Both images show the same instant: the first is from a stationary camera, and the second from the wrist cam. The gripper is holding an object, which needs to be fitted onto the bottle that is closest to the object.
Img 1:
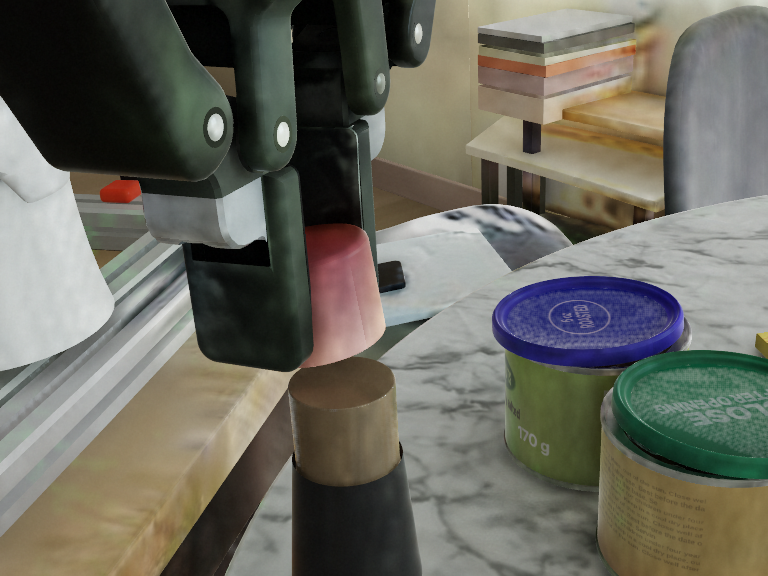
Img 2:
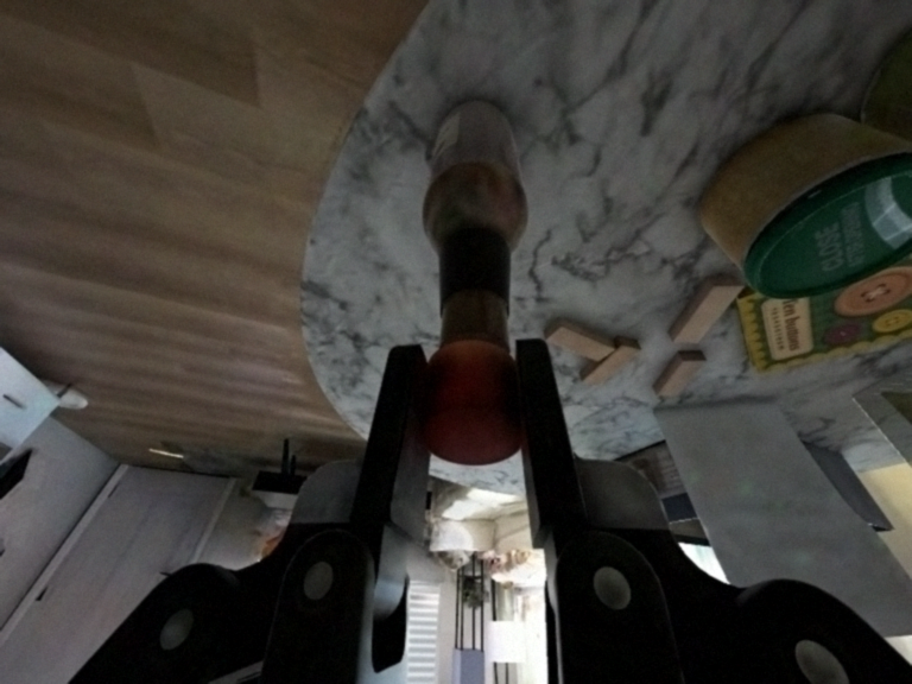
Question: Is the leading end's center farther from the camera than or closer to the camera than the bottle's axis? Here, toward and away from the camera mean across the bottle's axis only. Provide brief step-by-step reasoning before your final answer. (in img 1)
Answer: Img 1: leading end at [323, 338], bottle at [341, 381]
Img 2: leading end at [471, 375], bottle at [474, 355]
Let g be the gap along the axis, d the offset away from img 1's camera, and s the offset to the right in img 1
s ≈ -2.9 mm
In img 1 it looks 8.5 mm out along the axis: 0.87 g + 0.49 d = 8.5
In img 2 it looks -0.7 mm across the axis (right is positive): 0.82 d + 0.57 s = -0.7
Solving: g = 9.1 mm, d = 1.2 mm
Final answer: farther
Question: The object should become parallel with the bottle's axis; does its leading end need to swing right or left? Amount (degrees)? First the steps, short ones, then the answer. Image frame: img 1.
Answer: Leading end at [323, 338]
10 mm back along its center line: [311, 291]
If it were straight, that would be at [318, 291]
The difference has a component of 7.5 px left
At about 5.27 px/mm, that's 7.5 / 5.27 = 1.4 mm
Its tail end leans asin(1.4 / 10) = 8° that way, so its leading end points right
Final answer: 8° left
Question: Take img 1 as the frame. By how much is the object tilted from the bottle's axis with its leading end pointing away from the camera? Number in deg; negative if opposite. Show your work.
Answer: If it were straight, the object would be seen about 63° from end-on
It's seen about 68° from end-on
Its tail end leans 68 - 63 = 5° farther from the camera, so its leading end points closer to the camera
Final answer: -5
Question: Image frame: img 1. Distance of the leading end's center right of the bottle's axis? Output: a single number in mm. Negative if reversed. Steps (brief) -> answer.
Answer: Leading end at [323, 338], bottle at [341, 381]
Gap along the axis ≈ 9.1 mm
Pushed straight on, it lands at [326, 379]
Its miss has a component of 14.7 px left
Scale that way ≈ 5.08 px/mm
Offset = 14.7 / 5.08 = 2.9 mm
Final answer: -2.9
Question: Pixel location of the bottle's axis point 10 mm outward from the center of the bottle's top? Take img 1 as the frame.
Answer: [337, 335]
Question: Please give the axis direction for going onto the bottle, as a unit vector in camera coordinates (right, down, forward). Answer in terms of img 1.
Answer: [0.05, 0.91, 0.41]
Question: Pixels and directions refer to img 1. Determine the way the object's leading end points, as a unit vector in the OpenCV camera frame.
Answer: [0.20, 0.92, 0.35]
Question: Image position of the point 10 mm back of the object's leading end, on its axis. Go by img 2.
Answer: [470, 405]
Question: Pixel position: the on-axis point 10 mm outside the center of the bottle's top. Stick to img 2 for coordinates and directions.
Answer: [474, 384]
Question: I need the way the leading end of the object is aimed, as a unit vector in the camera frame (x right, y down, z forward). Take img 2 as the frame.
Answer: [0.07, -0.65, 0.76]
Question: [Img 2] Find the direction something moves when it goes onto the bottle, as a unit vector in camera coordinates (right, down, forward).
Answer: [0.04, -0.76, 0.65]
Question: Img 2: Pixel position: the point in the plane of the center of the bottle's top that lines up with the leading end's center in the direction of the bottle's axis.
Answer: [471, 349]
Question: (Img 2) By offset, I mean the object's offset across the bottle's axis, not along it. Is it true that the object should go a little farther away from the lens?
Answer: Yes
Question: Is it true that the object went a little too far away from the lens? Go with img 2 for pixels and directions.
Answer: No
